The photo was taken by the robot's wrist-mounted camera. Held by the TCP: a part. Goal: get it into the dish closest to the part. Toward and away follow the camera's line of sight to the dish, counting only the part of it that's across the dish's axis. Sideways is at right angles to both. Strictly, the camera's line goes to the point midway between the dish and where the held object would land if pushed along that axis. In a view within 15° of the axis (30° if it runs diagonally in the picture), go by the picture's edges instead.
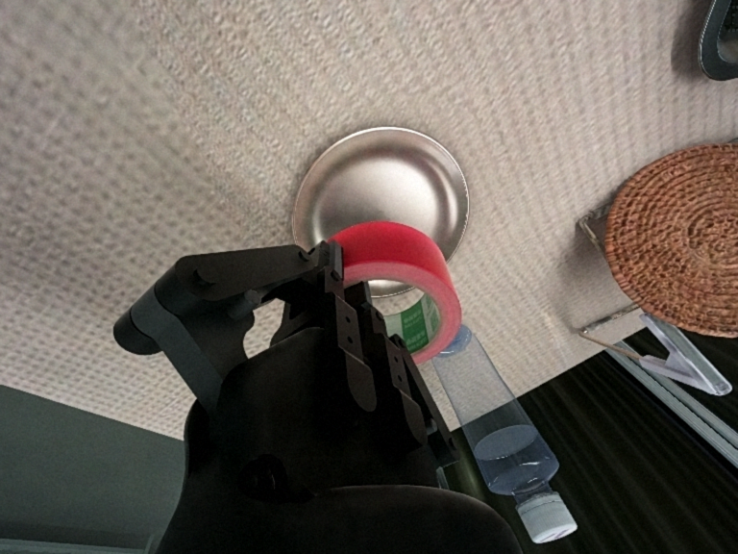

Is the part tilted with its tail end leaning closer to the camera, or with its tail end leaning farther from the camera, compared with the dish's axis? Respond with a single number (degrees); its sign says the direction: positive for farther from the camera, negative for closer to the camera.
1
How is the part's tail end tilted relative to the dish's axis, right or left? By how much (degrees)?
11° left
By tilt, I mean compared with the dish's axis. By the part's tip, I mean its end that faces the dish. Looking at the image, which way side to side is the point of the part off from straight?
Right
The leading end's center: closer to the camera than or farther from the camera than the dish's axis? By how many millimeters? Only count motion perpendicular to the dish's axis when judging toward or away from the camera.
27 mm farther
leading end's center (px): [379, 282]
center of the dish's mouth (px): [384, 227]
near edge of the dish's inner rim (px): [350, 139]
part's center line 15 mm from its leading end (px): [379, 295]
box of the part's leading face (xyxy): [312, 221, 446, 326]
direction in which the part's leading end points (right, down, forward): [0.01, -0.63, 0.78]
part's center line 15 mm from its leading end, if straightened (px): [383, 293]
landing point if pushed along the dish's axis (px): [373, 263]
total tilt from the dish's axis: 11°
